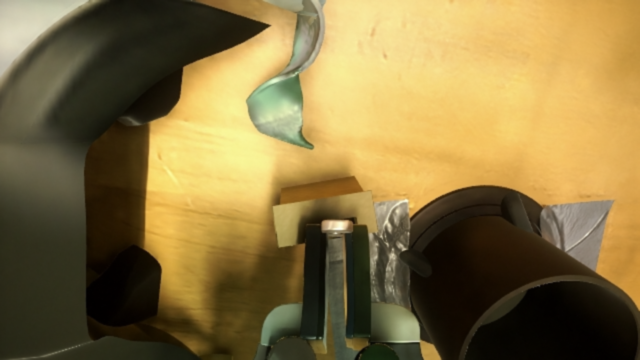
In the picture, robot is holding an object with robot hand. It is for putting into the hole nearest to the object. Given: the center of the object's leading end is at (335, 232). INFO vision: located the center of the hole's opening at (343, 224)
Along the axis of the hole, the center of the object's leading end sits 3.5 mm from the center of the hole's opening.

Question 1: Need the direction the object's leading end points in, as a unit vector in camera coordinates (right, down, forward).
[0.02, 0.24, 0.97]
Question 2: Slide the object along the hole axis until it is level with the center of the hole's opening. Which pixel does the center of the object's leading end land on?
(335, 231)
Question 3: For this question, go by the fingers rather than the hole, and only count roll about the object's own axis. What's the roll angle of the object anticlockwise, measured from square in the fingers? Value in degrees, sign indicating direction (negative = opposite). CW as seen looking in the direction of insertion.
-1
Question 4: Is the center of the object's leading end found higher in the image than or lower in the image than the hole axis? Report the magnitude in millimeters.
2.6 mm lower
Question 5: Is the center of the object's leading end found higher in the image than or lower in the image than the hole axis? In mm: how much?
2.6 mm lower
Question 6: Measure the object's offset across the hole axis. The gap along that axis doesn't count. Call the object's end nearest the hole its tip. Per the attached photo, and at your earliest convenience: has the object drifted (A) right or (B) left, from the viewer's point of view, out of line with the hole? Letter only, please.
B
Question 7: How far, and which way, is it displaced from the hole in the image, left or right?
3.0 mm left
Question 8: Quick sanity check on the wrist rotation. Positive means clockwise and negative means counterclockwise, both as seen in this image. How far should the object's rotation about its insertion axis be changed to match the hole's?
-10°
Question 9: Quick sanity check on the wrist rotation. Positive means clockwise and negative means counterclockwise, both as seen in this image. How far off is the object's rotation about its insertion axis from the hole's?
10°
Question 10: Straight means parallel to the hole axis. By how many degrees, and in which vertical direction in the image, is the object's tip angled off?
10° down
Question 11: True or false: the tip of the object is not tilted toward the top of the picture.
True
